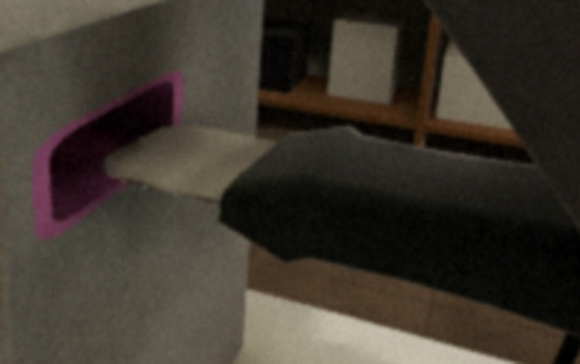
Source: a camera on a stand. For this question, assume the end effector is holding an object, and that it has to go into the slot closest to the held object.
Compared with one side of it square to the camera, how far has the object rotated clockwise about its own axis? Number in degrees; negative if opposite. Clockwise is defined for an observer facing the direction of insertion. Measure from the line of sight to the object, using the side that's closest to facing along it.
-21

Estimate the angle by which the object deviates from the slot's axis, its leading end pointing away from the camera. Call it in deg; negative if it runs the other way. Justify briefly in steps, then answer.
If it were straight, the object would be seen about 62° from end-on
It's seen about 63° from end-on
Its rear end leans 63 - 62 = 1° further from the camera, so its leading end points nearer to the camera
Answer: -1

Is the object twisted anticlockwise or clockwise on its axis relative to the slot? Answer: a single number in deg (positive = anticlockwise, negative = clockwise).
-5

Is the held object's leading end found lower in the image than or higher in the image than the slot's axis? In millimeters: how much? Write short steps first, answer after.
Leading end at [133, 143], slot at [120, 143]
Gap along the axis ≈ 1.8 mm
Pushed straight in, it lands at [121, 140]
Its miss has a component of 3.3 px toward the top of the picture
Scale that way ≈ 8.27 px/mm
Offset = 3.3 / 8.27 = 0.4 mm
Answer: 0.4 mm higher

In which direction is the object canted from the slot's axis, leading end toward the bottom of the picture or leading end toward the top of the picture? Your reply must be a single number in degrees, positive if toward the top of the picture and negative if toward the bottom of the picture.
0

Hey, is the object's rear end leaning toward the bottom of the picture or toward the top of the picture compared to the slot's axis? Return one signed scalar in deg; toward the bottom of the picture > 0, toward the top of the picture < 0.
0
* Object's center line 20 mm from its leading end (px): [293, 179]
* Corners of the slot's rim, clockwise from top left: [48, 143], [173, 75], [172, 143], [52, 232]
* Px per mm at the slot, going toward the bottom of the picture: 8.3
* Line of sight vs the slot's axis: 61°
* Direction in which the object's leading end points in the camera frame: [-0.91, -0.16, 0.38]
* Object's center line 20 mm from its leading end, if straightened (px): [292, 177]
